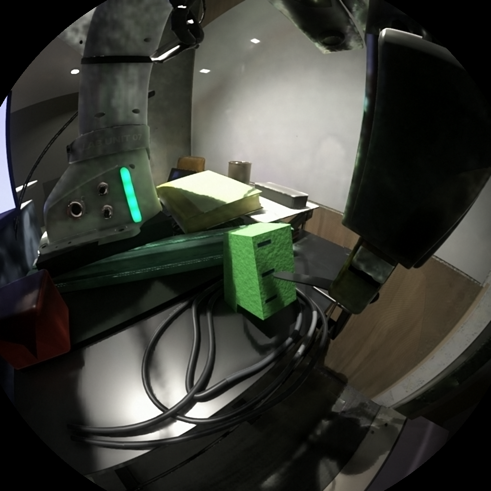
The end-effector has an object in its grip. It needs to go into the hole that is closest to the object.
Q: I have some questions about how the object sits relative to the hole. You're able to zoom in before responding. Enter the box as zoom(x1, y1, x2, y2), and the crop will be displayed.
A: zoom(220, 220, 320, 320)
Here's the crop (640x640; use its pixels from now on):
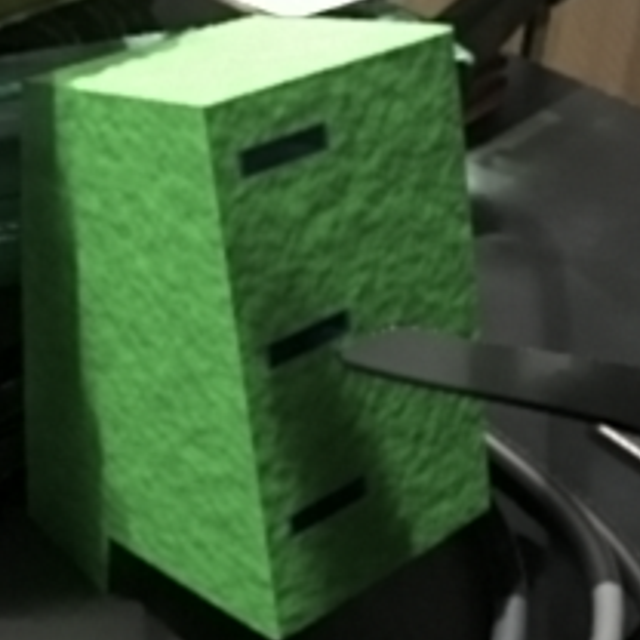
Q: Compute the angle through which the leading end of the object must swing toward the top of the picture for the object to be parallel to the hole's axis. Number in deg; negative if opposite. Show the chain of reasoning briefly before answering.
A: Leading end at [365, 342]
30 mm back along its center line: [552, 392]
If it were straight, that would be at [555, 403]
The difference has a component of 9.3 px toward the top of the picture
At about 9.24 px/mm, that's 9.3 / 9.24 = 1.0 mm
Its tail end leans asin(1.0 / 30) = 2° that way, so its leading end points toward the bottom of the picture
So: 2
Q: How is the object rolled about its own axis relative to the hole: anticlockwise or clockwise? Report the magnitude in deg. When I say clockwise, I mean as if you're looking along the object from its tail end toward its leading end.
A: 2° clockwise
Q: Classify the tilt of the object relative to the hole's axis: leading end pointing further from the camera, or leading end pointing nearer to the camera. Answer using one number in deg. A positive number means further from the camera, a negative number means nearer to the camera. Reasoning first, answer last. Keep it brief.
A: If it were straight, the object would be seen about 47° from end-on
It's seen about 45° from end-on
Its tail end leans 47 - 45 = 2° nearer to the camera, so its leading end points further from the camera
So: 2
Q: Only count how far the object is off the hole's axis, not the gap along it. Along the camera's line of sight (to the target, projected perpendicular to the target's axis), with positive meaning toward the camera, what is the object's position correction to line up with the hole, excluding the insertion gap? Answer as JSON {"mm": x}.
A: {"mm": -3.8}
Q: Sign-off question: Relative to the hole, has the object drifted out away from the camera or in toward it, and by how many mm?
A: In toward the camera, 3.8 mm
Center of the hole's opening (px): [309, 338]
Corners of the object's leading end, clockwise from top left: [331, 352], [396, 323], [397, 332], [332, 361]
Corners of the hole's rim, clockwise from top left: [268, 345], [345, 309], [347, 332], [271, 368]
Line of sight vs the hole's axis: 45°
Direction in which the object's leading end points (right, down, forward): [-0.56, -0.08, 0.83]
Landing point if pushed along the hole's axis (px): [294, 319]
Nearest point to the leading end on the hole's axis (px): [379, 362]
